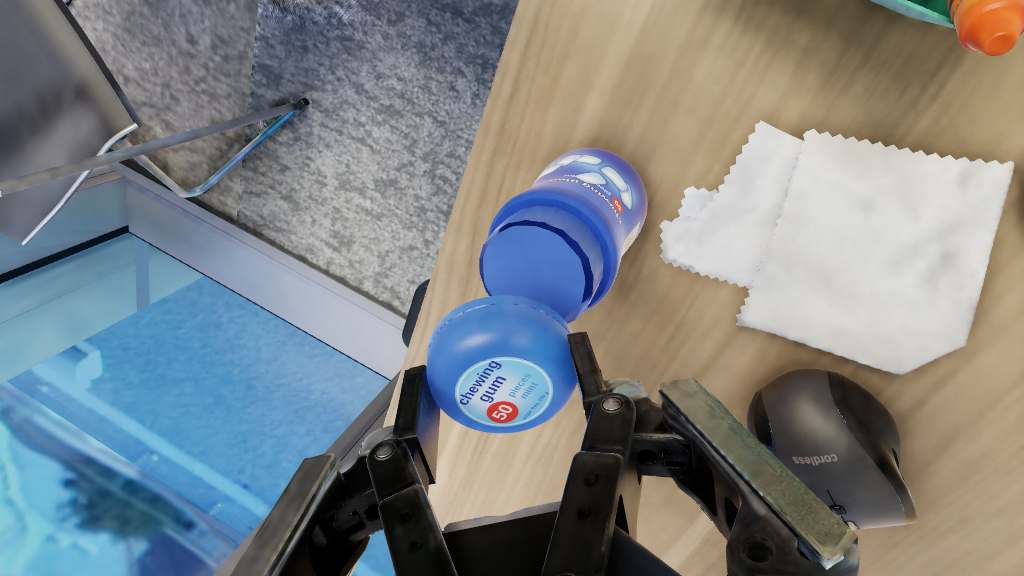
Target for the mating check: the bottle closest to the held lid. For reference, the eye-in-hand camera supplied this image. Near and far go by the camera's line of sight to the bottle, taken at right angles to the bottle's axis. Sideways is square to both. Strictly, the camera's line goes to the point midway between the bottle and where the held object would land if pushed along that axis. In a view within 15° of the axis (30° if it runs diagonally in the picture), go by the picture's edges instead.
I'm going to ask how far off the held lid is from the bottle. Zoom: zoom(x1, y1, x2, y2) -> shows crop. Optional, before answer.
zoom(340, 150, 670, 480)
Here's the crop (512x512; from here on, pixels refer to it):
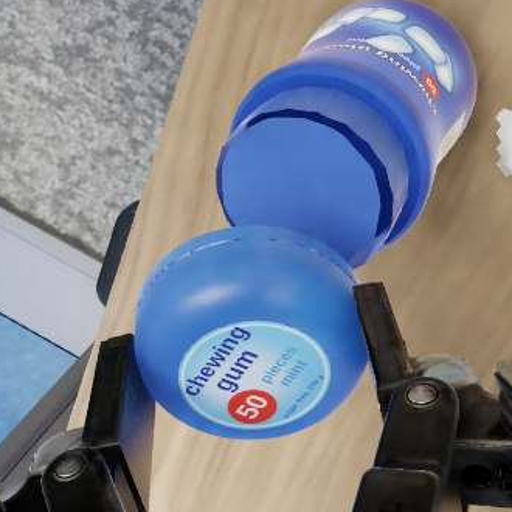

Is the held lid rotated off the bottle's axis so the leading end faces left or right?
Left

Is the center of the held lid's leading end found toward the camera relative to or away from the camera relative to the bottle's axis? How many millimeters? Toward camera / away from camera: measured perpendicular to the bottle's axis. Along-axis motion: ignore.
Away, 17.8 mm

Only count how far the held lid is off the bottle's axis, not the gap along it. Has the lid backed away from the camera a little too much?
Yes
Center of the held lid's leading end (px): [251, 314]
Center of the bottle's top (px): [298, 196]
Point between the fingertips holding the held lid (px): [251, 332]
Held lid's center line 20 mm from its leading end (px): [254, 375]
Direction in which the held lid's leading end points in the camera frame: [-0.05, -0.57, 0.82]
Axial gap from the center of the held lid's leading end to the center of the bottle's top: 26.8 mm
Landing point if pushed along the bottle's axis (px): [288, 260]
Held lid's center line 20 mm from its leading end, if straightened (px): [217, 363]
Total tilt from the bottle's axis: 25°
